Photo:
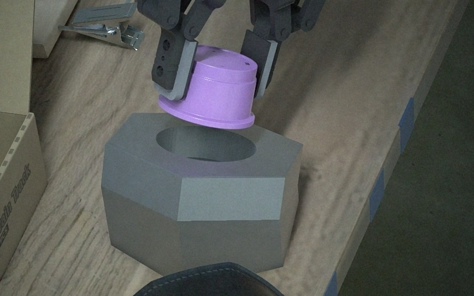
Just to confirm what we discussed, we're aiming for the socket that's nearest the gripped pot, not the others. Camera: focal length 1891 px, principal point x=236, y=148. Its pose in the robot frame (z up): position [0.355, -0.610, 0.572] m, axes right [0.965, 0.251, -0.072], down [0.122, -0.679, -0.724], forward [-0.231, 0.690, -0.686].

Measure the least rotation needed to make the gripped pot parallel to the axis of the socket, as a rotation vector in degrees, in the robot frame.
[4, -5, 2]
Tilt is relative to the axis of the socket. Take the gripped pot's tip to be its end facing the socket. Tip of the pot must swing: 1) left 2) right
2
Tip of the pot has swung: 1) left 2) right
1
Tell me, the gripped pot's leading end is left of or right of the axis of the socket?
left
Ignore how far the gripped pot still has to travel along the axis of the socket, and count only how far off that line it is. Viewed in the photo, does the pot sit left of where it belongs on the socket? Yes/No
Yes
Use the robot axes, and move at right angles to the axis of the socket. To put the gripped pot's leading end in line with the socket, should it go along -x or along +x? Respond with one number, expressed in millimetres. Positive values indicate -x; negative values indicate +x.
-3.0
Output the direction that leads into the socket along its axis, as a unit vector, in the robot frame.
[-0.08, -0.43, -0.90]
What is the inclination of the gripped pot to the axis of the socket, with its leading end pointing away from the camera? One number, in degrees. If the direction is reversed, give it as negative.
-3
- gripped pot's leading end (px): x=205, y=111
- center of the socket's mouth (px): x=206, y=143
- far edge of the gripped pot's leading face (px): x=207, y=98
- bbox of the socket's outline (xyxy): [155, 125, 256, 161]
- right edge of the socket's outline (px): x=256, y=149
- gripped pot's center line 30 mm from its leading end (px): x=216, y=63
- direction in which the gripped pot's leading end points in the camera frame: [-0.22, 0.93, 0.29]
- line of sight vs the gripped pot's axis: 74 degrees
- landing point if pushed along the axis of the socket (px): x=202, y=141
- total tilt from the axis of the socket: 6 degrees
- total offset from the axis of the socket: 3.4 mm
